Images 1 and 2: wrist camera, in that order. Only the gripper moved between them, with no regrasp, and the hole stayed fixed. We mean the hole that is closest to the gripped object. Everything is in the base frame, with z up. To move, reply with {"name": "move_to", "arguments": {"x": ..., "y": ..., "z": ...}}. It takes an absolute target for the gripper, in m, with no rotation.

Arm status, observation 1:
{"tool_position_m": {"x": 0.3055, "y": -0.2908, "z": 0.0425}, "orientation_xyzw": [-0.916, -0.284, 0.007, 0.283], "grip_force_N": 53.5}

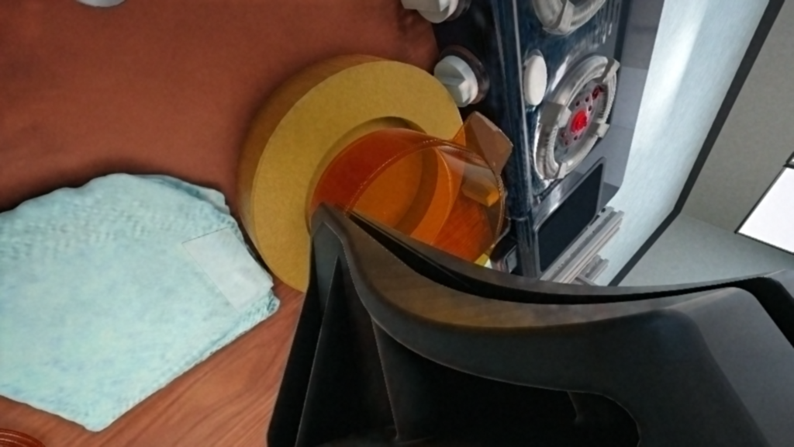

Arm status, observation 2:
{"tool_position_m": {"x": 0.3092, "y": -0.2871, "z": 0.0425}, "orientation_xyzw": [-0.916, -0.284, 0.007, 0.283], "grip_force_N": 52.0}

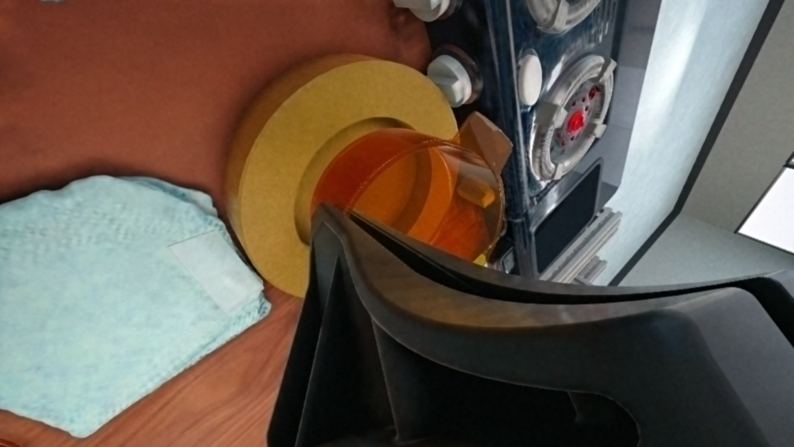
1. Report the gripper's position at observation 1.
{"x": 0.3055, "y": -0.2908, "z": 0.0425}
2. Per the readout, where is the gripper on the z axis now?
0.0425 m
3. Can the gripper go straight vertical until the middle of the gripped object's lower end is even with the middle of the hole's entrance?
{"name": "move_to", "arguments": {"x": 0.3092, "y": -0.2871, "z": 0.0273}}
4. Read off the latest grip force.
52.0 N
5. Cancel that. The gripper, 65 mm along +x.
{"name": "move_to", "arguments": {"x": 0.3742, "y": -0.2871, "z": 0.0425}}
